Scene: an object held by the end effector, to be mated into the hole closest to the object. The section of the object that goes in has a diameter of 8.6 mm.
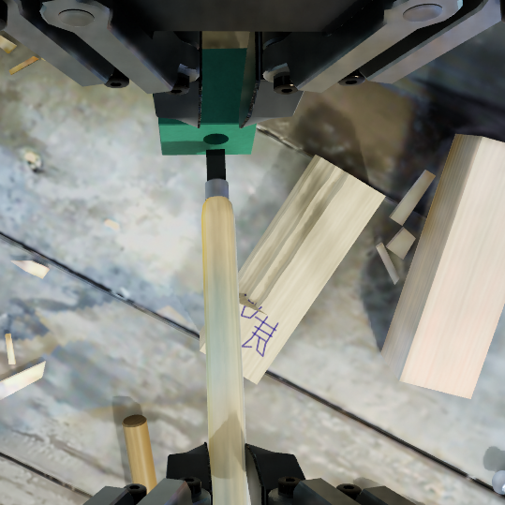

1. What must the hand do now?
Move the object 5 mm toward the viewer. Then slide it straight in.
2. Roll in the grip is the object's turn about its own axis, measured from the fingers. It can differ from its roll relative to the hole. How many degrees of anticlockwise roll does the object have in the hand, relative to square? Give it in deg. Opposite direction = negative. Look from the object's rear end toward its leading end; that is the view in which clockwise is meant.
2.3
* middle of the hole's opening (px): x=215, y=139
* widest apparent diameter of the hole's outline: 26 px
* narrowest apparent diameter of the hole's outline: 11 px
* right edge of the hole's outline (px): x=228, y=138
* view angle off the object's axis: 65.6 degrees
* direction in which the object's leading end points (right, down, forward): [-0.01, -0.95, 0.31]
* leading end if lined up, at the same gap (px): x=216, y=143
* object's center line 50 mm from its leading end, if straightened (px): x=217, y=279
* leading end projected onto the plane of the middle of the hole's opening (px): x=215, y=144
